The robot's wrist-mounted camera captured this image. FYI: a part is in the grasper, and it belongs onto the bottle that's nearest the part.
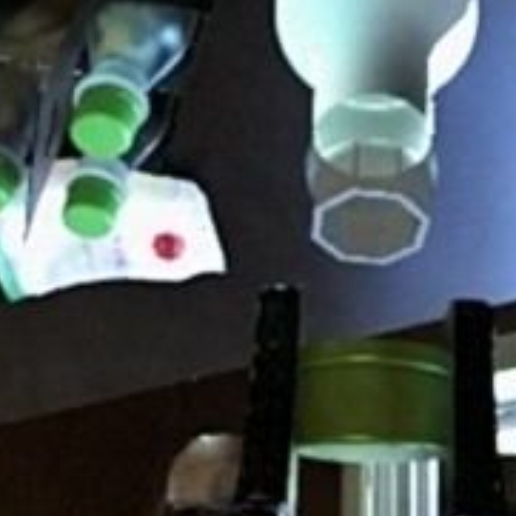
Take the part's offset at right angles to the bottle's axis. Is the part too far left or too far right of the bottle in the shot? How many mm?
Right, 1.4 mm
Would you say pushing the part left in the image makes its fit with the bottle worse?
No
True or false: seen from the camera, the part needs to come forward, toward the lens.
True
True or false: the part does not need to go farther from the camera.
True
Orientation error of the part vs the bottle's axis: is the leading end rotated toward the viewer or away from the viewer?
toward
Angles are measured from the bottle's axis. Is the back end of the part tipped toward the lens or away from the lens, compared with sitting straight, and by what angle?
Away from the lens, 16°
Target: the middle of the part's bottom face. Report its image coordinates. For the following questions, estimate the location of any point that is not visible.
[374, 359]
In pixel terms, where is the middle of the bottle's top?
[369, 228]
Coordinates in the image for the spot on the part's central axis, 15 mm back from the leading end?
[371, 448]
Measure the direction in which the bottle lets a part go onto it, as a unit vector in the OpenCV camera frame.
[0.02, -0.84, 0.54]
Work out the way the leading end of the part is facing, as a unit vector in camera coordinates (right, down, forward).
[0.03, -0.96, 0.28]
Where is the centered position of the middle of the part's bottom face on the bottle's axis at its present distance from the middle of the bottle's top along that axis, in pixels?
[365, 354]
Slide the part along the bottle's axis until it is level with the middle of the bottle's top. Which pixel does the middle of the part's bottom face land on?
[377, 233]
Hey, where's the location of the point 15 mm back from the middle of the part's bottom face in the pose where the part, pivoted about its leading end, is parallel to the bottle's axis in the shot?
[372, 441]
